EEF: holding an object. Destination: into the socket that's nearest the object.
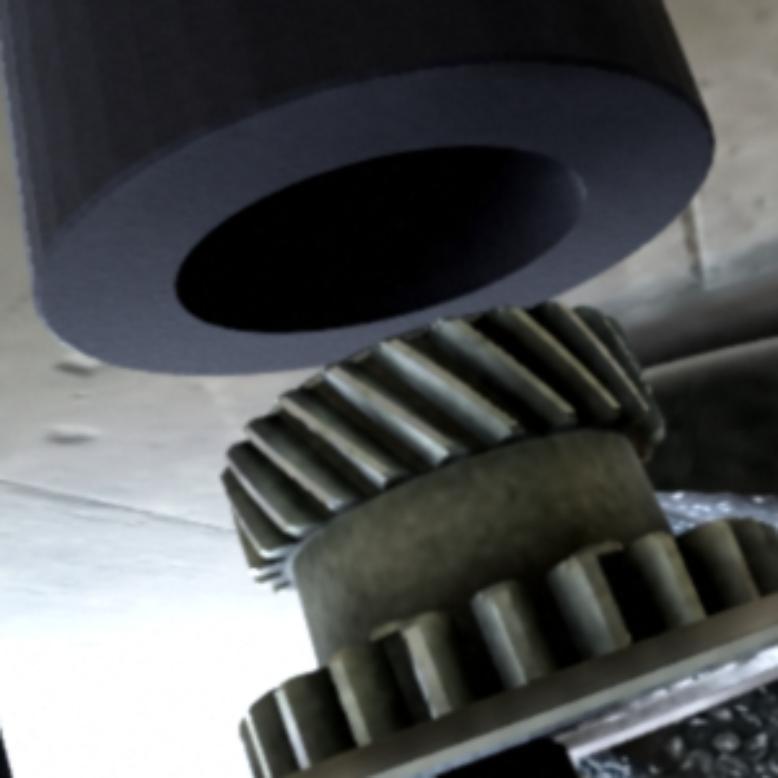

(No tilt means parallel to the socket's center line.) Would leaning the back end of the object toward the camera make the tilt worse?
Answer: Yes

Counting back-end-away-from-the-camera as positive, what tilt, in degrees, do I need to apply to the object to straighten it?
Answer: 4.8 degrees

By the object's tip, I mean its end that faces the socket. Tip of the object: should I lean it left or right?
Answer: Right.

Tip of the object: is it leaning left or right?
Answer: Left.
